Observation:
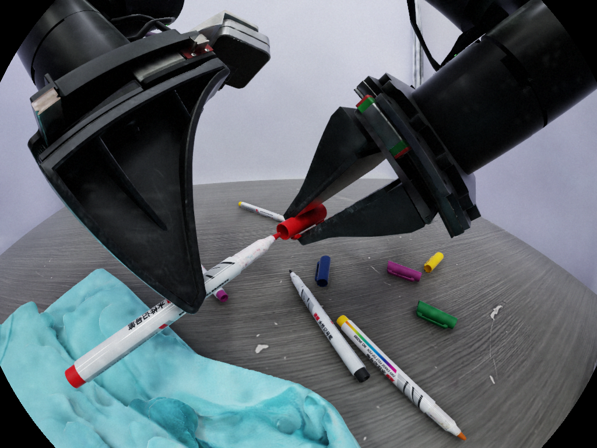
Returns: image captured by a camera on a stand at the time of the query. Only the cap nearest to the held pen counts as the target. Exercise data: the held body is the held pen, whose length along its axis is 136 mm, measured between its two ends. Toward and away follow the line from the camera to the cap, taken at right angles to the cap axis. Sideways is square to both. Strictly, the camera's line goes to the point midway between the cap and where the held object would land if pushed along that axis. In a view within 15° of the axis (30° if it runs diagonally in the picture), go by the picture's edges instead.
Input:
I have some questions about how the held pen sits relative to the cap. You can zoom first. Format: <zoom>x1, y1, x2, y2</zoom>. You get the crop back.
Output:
<zoom>220, 200, 320, 300</zoom>
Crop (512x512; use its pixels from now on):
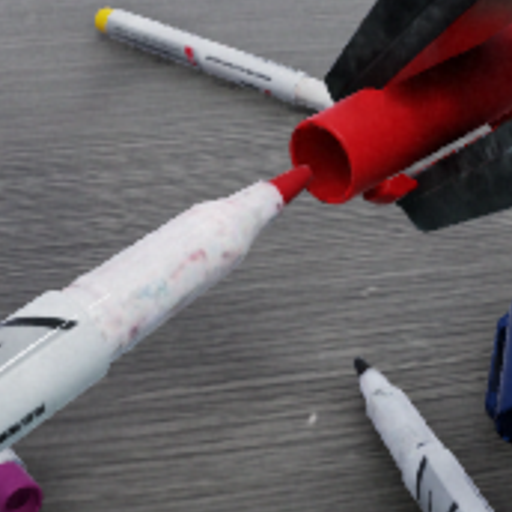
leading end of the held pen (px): (310, 170)
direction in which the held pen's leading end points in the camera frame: [0.59, -0.42, 0.69]
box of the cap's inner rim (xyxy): [293, 127, 349, 199]
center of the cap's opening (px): (320, 163)
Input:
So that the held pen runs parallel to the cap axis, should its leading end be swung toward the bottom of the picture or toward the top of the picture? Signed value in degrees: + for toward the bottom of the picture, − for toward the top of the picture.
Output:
5
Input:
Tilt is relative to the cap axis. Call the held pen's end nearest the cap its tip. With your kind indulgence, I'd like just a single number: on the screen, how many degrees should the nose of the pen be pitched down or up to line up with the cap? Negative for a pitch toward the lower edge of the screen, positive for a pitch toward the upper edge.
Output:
-5°
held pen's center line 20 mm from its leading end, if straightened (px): (182, 239)
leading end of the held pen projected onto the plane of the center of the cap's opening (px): (319, 165)
